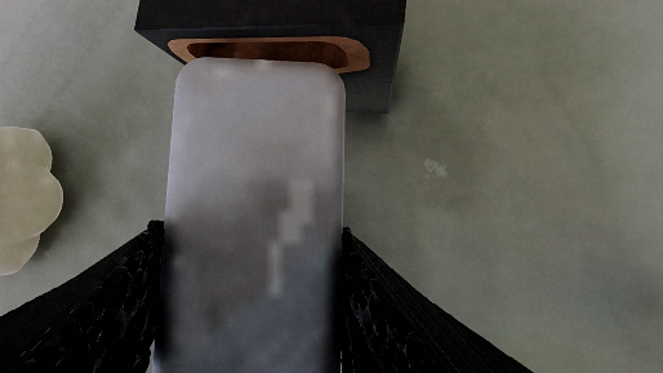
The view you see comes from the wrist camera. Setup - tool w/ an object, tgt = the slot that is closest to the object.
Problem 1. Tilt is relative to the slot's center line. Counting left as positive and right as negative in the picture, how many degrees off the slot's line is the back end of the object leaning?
-5°

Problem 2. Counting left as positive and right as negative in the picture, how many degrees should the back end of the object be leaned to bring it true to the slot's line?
5°

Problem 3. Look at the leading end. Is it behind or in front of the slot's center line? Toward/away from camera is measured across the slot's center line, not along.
in front

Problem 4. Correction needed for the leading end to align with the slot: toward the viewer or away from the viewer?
away

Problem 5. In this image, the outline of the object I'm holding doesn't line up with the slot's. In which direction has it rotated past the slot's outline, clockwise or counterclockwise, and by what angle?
Clockwise, 19°.

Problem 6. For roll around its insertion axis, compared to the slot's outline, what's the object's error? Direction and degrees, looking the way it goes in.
Clockwise 19°
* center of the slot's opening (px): [265, 57]
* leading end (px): [262, 63]
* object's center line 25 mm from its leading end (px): [258, 144]
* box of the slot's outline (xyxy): [187, 41, 348, 70]
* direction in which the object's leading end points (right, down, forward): [0.05, -0.99, 0.12]
